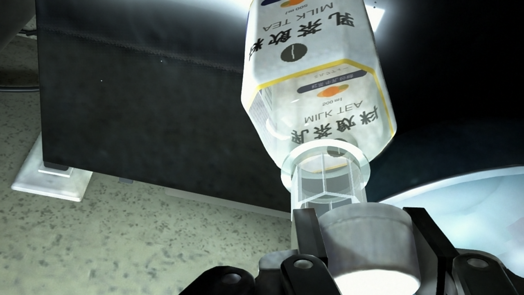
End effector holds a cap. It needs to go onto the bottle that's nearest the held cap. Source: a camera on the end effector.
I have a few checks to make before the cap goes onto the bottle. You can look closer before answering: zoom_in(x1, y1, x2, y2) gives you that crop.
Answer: zoom_in(260, 35, 520, 295)
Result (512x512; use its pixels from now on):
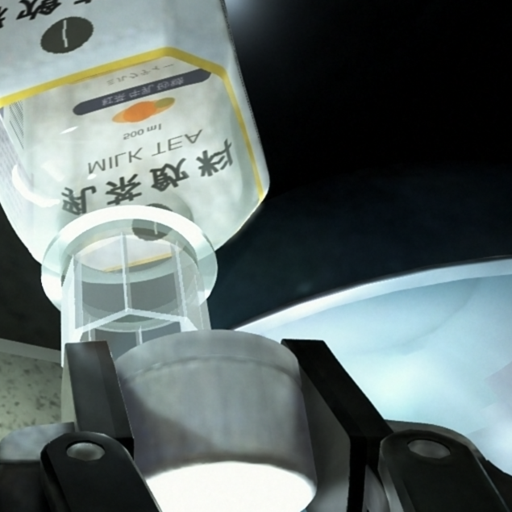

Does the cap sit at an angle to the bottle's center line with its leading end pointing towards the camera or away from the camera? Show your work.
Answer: If it were straight, the cap would be seen about 52° from end-on
It's seen about 64° from end-on
Its tail end leans 64 - 52 = 12° away from the camera, so its leading end points towards the camera
Answer: Towards

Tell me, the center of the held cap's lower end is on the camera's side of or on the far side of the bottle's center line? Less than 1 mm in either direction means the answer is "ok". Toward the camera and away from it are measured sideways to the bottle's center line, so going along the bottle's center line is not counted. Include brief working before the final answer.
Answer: Leading end at [200, 373], bottle at [137, 359]
Gap along the axis ≈ 6.4 mm
Pushed straight on, it lands at [196, 344]
Its miss has a component of 9.4 px towards the camera
Scale that way ≈ 3.68 px/mm
Offset = 9.4 / 3.68 = 2.6 mm
Answer: Camera's side

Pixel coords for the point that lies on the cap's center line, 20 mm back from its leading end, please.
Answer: [214, 490]

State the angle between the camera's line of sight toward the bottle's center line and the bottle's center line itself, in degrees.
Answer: 51 deg

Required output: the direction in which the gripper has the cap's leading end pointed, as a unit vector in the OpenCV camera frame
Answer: [0.01, -0.82, 0.58]

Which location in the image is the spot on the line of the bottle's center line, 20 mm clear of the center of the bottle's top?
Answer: [145, 457]

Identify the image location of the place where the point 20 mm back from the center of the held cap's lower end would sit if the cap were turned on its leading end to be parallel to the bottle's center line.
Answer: [215, 478]
